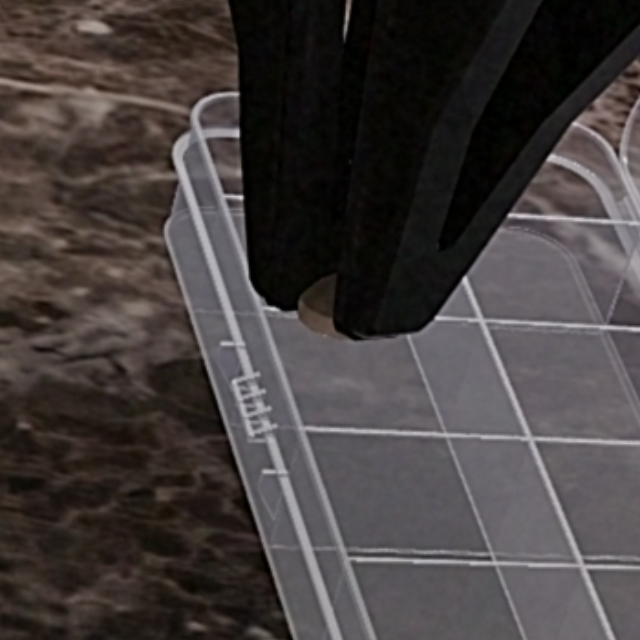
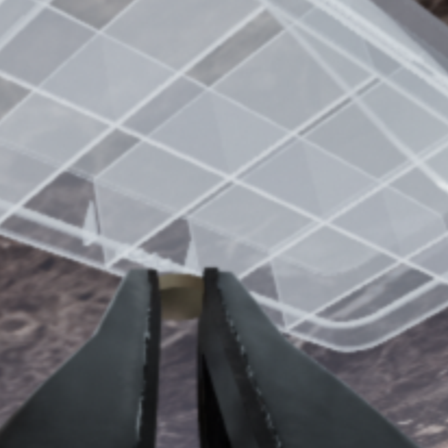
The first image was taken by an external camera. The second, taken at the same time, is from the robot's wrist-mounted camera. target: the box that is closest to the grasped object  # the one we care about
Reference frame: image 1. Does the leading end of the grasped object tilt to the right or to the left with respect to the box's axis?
right
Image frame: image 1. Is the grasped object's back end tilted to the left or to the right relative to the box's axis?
left
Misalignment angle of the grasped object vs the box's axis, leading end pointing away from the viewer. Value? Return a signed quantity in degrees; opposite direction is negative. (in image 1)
-4
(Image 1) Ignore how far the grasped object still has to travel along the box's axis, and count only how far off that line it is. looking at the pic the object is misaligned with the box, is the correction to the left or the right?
to the right
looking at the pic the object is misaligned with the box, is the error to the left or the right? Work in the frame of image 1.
to the left
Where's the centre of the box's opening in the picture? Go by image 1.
(393, 373)
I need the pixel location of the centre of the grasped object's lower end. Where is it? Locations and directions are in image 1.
(342, 325)
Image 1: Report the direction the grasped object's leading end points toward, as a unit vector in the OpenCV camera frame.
[-0.13, 0.85, 0.51]
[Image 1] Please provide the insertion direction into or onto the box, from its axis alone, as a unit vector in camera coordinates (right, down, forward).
[-0.26, 0.79, 0.56]
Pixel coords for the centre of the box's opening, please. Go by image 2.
(215, 245)
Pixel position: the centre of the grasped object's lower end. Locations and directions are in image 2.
(178, 283)
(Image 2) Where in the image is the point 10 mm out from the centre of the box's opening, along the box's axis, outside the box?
(226, 293)
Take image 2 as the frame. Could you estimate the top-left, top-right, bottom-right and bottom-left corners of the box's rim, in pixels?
(109, 267), (230, 180), (322, 223), (203, 300)
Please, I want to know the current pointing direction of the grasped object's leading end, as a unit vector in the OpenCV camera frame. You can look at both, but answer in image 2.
[-0.01, -0.88, 0.48]
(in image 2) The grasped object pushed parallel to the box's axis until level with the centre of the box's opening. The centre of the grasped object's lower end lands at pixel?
(174, 260)
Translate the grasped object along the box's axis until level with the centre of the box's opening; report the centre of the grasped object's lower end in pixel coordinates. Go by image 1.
(333, 355)
